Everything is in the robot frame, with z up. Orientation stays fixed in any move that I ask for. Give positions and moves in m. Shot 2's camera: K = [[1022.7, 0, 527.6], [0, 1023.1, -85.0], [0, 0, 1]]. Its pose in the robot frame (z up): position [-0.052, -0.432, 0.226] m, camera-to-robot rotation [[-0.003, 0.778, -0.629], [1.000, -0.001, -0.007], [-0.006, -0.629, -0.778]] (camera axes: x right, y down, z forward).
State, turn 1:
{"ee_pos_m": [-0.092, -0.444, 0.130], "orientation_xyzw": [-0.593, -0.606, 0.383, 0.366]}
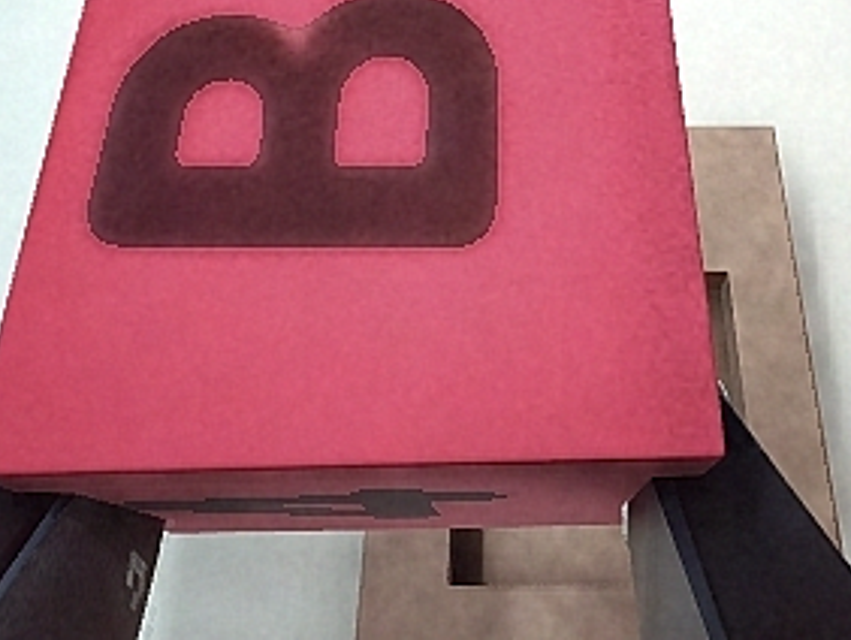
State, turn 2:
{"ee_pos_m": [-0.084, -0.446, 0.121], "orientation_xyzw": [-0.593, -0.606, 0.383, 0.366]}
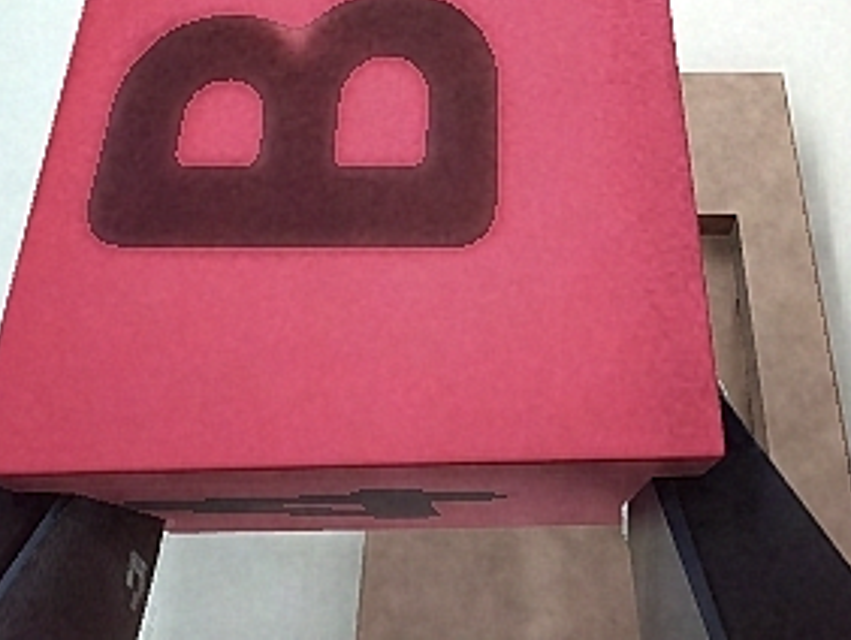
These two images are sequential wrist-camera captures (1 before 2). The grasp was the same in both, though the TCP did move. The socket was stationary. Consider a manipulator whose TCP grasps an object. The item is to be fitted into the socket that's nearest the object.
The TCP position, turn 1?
[-0.092, -0.444, 0.130]
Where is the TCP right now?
[-0.084, -0.446, 0.121]
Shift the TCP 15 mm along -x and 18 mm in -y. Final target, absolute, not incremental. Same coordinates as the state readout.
[-0.099, -0.464, 0.121]
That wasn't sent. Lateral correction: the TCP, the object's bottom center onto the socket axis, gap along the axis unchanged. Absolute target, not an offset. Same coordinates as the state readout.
[-0.099, -0.418, 0.121]
